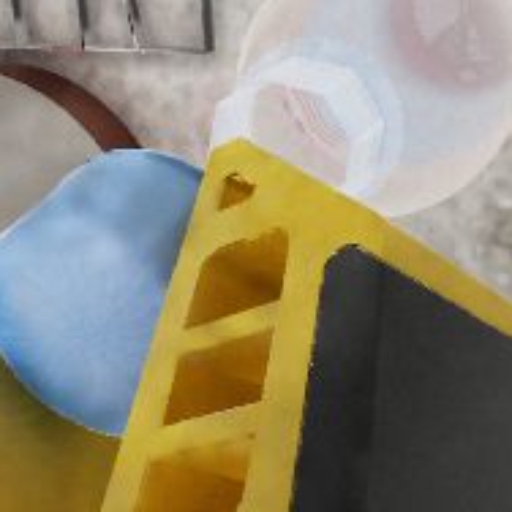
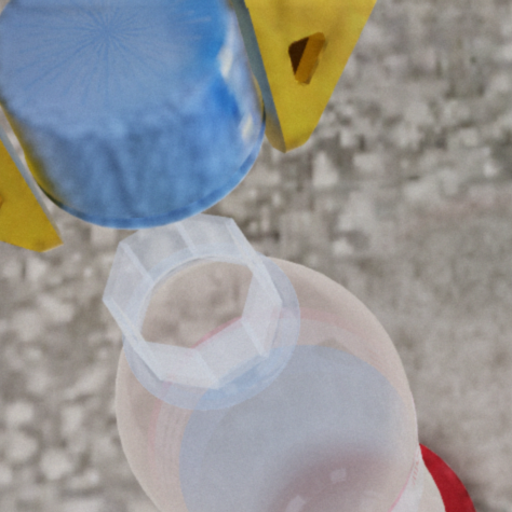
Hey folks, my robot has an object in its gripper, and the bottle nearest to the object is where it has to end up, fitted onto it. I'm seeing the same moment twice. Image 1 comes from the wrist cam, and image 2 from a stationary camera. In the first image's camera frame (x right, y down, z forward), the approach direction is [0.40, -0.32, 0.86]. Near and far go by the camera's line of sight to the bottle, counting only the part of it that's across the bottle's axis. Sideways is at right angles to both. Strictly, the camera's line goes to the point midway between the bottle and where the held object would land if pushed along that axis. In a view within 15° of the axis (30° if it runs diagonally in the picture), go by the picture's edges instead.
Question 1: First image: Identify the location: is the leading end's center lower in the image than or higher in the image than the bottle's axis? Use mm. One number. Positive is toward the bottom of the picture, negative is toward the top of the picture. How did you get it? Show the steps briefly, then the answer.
Leading end at (161, 258), bottle at (281, 154)
Gap along the axis ≈ 35.0 mm
Pushed straight on, it lands at (255, 184)
Its miss has a component of 33.4 px toward the bottom of the picture
Scale that way ≈ 5.85 px/mm
Offset = 33.4 / 5.85 = 5.7 mm
Final answer: 5.7
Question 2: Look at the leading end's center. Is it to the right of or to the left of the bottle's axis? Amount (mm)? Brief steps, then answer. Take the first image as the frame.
Leading end at (161, 258), bottle at (281, 154)
Gap along the axis ≈ 35.0 mm
Pushed straight on, it lands at (255, 184)
Its miss has a component of 25.0 px to the left
Scale that way ≈ 5.8 px/mm
Offset = 25.0 / 5.8 = 4.3 mm
Final answer: left, 4.3 mm
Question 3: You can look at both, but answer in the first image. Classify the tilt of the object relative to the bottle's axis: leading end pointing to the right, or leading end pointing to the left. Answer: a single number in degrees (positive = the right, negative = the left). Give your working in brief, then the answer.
Leading end at (161, 258)
10 mm back along its center line: (124, 298)
If it were straight, that would be at (124, 286)
The difference has a component of 0.9 px to the left
At about 7.31 px/mm, that's 0.9 / 7.31 = 0.1 mm
Its rear end leans asin(0.1 / 10) = 1° that way, so its leading end points to the right
Final answer: 1
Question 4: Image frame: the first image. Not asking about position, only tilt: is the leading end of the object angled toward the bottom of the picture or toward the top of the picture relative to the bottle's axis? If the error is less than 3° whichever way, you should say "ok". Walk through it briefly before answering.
Leading end at (161, 258)
10 mm back along its center line: (124, 298)
If it were straight, that would be at (124, 286)
The difference has a component of 12.0 px toward the bottom of the picture
At about 7.4 px/mm, that's 12.0 / 7.4 = 1.6 mm
Its rear end leans asin(1.6 / 10) = 9° that way, so its leading end points toward the top of the picture
Final answer: up
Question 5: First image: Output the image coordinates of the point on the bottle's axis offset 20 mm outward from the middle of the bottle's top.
(234, 189)
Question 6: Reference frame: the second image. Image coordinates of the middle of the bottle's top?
(182, 280)
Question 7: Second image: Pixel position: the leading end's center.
(148, 135)
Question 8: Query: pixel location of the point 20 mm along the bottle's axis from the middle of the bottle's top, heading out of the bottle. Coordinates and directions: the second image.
(146, 224)
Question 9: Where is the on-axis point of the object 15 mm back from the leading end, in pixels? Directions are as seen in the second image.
(117, 55)
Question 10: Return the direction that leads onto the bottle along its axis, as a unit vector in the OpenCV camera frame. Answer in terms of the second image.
[0.07, 0.31, 0.95]
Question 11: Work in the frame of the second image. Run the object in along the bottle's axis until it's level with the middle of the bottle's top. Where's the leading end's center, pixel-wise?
(211, 248)
